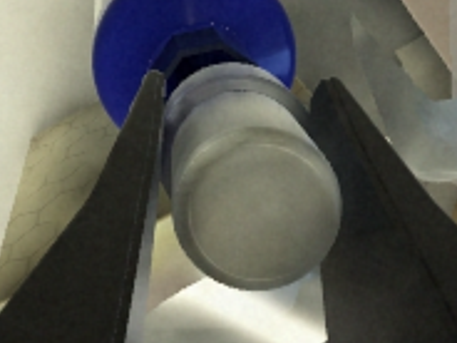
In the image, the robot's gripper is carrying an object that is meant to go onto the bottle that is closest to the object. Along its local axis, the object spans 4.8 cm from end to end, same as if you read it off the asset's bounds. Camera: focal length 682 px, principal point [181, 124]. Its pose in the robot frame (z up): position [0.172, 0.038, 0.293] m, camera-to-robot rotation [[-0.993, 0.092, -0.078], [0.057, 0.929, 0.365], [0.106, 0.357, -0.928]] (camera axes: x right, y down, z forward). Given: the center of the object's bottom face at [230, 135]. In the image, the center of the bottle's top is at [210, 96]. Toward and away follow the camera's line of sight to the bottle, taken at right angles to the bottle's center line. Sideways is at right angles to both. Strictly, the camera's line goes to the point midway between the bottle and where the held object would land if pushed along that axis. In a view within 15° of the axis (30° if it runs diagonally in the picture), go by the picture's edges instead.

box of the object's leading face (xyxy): [159, 62, 302, 204]
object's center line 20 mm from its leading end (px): [240, 161]
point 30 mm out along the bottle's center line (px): [235, 153]
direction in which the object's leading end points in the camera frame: [-0.01, -0.20, 0.98]
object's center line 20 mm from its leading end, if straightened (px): [251, 178]
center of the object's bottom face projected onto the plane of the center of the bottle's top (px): [222, 116]

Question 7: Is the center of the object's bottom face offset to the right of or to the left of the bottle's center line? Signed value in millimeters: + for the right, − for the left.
0.6

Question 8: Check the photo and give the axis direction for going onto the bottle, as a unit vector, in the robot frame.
[0.00, 0.00, -1.00]

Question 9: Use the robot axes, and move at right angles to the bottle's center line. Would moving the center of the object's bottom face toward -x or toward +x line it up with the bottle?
+x

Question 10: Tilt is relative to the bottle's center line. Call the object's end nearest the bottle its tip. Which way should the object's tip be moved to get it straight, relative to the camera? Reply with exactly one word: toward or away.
toward

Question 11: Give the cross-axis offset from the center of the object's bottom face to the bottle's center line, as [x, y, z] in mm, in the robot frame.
[2.4, -4.7, 0.0]

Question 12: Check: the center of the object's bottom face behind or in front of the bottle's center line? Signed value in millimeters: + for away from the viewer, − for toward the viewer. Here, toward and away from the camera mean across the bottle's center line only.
5.3

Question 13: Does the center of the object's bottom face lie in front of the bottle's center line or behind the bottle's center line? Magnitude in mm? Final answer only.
5.3 mm behind
